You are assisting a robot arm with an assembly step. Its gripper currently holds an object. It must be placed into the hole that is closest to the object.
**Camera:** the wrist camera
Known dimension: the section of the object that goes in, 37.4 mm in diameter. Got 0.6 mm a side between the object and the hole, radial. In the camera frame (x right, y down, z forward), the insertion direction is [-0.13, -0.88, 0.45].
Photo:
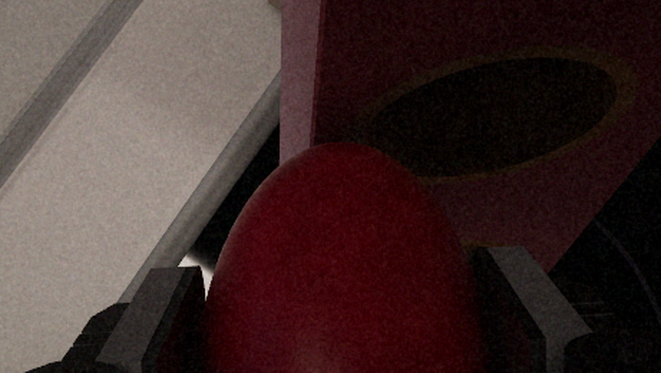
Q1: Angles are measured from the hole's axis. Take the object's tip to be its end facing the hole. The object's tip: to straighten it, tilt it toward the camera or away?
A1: Toward, by 2°.
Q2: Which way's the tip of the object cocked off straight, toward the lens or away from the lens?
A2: Away
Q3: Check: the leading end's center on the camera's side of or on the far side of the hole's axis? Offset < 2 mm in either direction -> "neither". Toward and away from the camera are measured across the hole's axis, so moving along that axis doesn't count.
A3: Camera's side
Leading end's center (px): [340, 149]
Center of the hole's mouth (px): [487, 124]
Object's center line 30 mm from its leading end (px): [343, 353]
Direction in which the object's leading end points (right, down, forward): [0.02, -0.89, 0.46]
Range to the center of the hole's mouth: 14.9 cm
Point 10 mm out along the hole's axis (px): [502, 184]
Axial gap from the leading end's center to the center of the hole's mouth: 2 mm
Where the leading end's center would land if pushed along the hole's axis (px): [338, 137]
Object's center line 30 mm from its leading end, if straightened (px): [376, 351]
